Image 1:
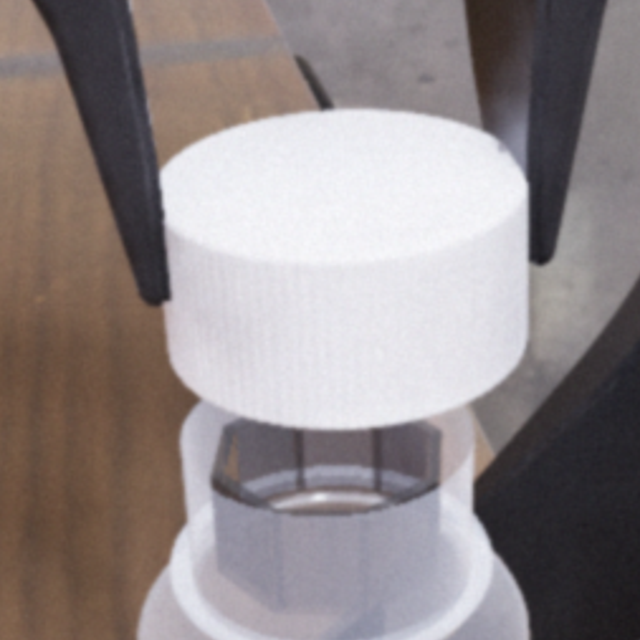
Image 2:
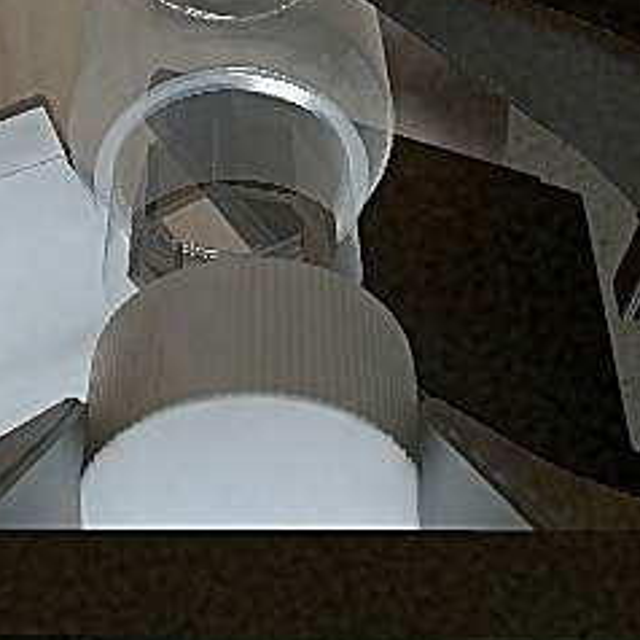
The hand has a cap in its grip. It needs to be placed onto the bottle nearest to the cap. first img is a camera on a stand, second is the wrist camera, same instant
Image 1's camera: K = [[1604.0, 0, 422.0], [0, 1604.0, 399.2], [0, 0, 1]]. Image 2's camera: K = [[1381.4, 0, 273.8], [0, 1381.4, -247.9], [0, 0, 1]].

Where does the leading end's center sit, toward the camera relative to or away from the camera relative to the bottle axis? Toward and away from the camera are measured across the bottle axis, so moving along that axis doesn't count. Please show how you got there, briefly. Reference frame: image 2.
Image 2: leading end at [252, 376], bottle at [231, 263]
Image 1: leading end at [348, 335], bottle at [327, 451]
Let g be the gap along the axis, d the offset away from image 2's camera, and s the offset to the right in image 2
s ≈ 2.4 mm
In image 2 it looks 12.2 mm out along the axis: 0.71 g + 0.7 d - 0.01 s = 12.2
In image 1 it looks 11.9 mm out along the axis: 0.84 g - 0.54 d + 0.08 s = 11.9
Solving: g = 15.2 mm, d = 2.0 mm
Answer: away
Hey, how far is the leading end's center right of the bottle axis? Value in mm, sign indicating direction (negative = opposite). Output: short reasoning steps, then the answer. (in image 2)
Leading end at [252, 376], bottle at [231, 263]
Gap along the axis ≈ 15.2 mm
Pushed straight on, it lands at [250, 274]
Its miss has a component of 19.0 px right
Scale that way ≈ 8.04 px/mm
Offset = 19.0 / 8.04 = 2.4 mm
Answer: 2.4
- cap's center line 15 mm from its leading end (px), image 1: [341, 202]
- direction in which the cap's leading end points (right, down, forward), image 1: [0.02, 0.86, 0.52]
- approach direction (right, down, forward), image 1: [0.00, 0.86, 0.51]
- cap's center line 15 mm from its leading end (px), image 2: [251, 495]
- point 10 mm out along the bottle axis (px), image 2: [231, 327]
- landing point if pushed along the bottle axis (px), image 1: [352, 458]
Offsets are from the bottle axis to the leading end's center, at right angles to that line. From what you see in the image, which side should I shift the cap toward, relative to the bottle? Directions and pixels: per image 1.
The left
